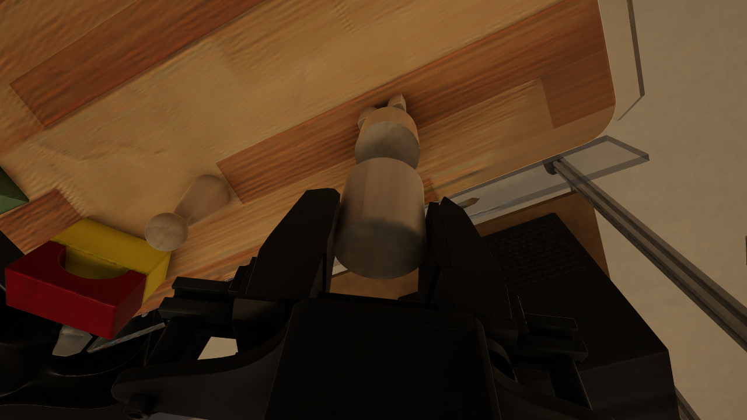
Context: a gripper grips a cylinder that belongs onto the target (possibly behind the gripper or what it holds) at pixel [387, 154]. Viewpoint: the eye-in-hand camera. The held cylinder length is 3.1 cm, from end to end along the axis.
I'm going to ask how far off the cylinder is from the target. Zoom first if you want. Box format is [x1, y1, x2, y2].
[270, 70, 480, 280]
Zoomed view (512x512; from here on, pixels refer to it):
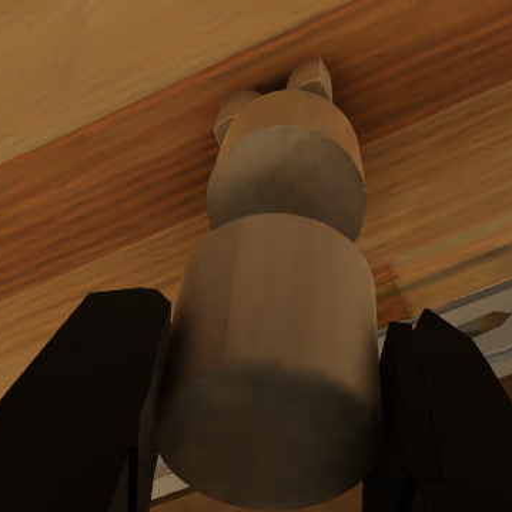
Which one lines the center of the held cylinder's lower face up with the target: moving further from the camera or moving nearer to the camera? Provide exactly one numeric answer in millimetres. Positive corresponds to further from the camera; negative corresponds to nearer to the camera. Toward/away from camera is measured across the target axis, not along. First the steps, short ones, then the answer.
Leading end at (277, 289), target at (285, 204)
Gap along the axis ≈ 30.4 mm
Pushed straight on, it lands at (283, 222)
Its miss has a component of 17.6 px further from the camera
Scale that way ≈ 5.36 px/mm
Offset = 17.6 / 5.36 = 3.3 mm
So: -3.3
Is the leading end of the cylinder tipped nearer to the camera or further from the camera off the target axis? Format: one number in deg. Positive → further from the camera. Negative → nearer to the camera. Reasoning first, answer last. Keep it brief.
If it were straight, the cylinder would be seen about 23° from end-on
It's seen about 39° from end-on
Its tail end leans 39 - 23 = 16° further from the camera, so its leading end points nearer to the camera
So: -16
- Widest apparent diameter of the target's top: 161 px
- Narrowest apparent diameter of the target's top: 154 px
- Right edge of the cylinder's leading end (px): (373, 297)
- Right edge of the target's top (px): (367, 212)
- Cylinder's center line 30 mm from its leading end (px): (266, 441)
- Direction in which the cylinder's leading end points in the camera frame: [0.07, -0.68, 0.73]
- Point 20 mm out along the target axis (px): (282, 244)
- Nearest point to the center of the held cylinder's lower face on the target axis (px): (279, 269)
